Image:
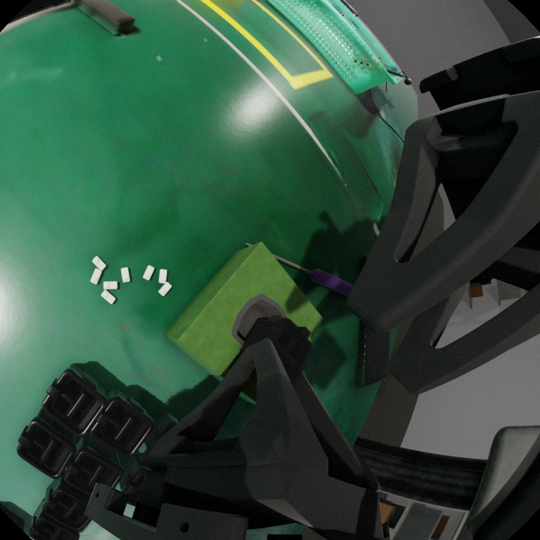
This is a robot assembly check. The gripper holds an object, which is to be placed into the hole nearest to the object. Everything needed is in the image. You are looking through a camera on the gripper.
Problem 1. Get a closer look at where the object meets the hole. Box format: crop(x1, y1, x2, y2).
crop(190, 270, 360, 440)
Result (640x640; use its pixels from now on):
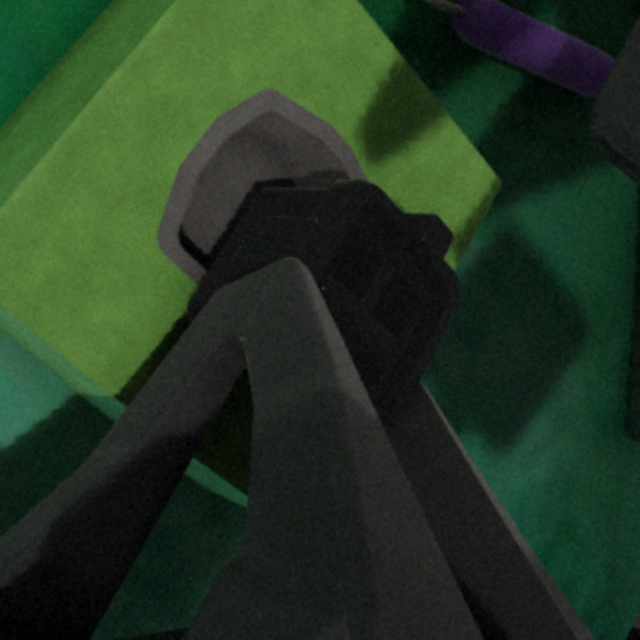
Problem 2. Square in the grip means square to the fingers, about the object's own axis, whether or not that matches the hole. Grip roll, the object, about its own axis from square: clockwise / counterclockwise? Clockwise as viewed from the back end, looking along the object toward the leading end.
counterclockwise
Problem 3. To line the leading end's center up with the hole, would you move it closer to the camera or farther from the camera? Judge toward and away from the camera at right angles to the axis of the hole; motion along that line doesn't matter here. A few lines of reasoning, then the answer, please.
Leading end at (274,294), hole at (280,227)
Gap along the axis ≈ 1.8 mm
Pushed straight in, it lands at (267,293)
Its miss has a component of 4.0 px closer to the camera
Scale that way ≈ 4.9 px/mm
Offset = 4.0 / 4.9 = 0.8 mm
Answer: farther
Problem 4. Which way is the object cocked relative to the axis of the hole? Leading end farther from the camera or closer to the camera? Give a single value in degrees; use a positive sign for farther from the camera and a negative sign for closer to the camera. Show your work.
If it were straight, the object would be seen about 37° from end-on
It's seen about 40° from end-on
Its back end leans 40 - 37 = 3° farther from the camera, so its leading end points closer to the camera
Answer: -3
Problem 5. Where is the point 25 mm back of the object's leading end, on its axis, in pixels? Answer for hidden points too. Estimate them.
(387,309)
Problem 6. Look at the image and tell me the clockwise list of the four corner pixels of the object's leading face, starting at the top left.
(262,180), (357,277), (286,402), (178,312)
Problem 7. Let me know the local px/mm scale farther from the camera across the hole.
4.9
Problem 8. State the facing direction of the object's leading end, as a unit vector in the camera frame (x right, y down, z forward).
[-0.66, 0.14, 0.73]
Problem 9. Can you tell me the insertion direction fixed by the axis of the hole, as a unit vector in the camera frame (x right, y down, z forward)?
[-0.61, 0.15, 0.78]
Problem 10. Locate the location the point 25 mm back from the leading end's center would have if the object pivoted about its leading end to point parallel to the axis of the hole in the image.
(378,311)
